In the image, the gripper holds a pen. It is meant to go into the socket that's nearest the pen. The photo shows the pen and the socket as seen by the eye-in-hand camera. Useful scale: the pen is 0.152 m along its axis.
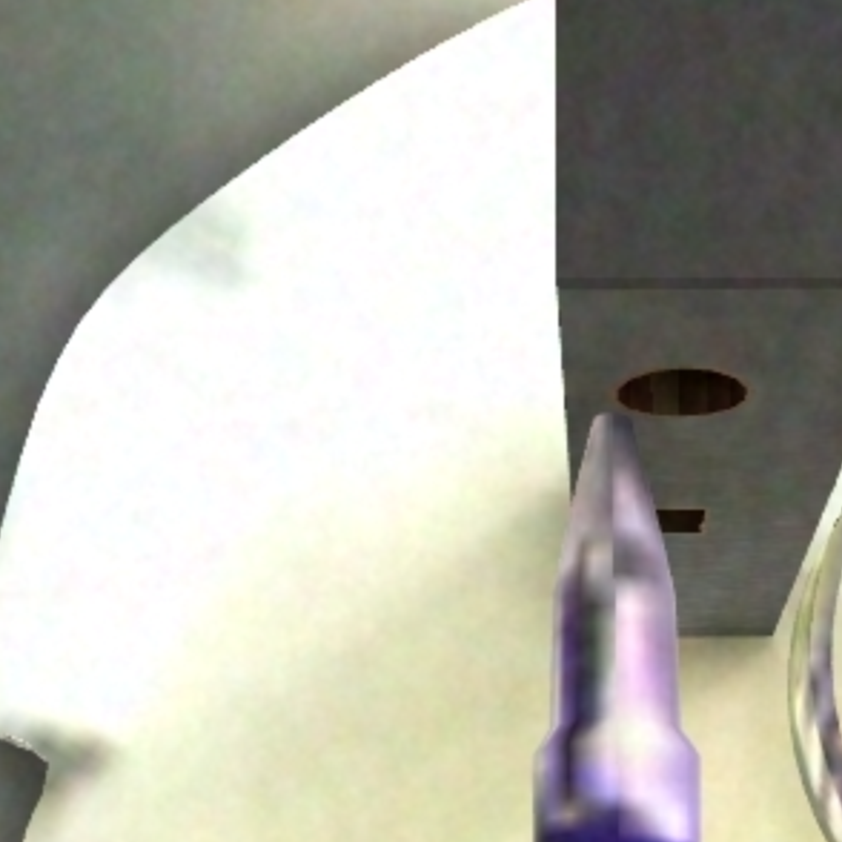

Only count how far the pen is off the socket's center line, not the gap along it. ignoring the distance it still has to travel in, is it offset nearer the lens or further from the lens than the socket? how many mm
nearer the lens, 3.9 mm
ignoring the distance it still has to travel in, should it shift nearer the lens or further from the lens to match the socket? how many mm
further from the lens, 3.9 mm
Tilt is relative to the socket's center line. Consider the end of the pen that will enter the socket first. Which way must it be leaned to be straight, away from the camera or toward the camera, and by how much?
Toward the camera, 3°
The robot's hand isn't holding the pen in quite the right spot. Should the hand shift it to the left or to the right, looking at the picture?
It should shift it to the right.
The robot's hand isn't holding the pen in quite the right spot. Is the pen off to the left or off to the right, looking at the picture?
It's off to the left.
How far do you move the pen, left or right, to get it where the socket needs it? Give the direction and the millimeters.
5.4 mm right
